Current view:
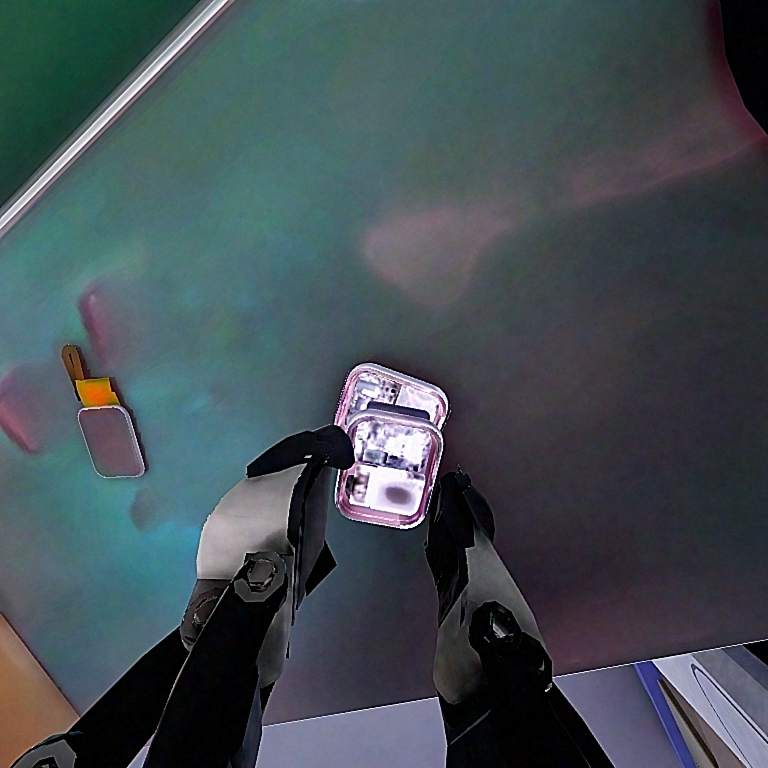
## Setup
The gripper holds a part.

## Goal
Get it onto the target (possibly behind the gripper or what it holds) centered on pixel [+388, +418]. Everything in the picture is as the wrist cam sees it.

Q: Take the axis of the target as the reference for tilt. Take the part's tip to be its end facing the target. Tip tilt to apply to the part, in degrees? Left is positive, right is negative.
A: -7.9°
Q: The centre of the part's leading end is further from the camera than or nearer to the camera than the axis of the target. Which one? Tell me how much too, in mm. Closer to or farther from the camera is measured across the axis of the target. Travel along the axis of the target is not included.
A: 16 mm further
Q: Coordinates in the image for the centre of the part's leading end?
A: (387, 459)
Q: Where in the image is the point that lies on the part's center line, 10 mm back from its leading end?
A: (387, 471)
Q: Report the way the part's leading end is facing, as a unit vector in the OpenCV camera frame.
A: [0.02, -0.21, 0.98]
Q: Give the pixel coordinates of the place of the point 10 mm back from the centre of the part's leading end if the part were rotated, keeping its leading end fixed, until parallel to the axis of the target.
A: (383, 471)
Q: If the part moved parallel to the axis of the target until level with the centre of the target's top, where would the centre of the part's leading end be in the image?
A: (388, 455)
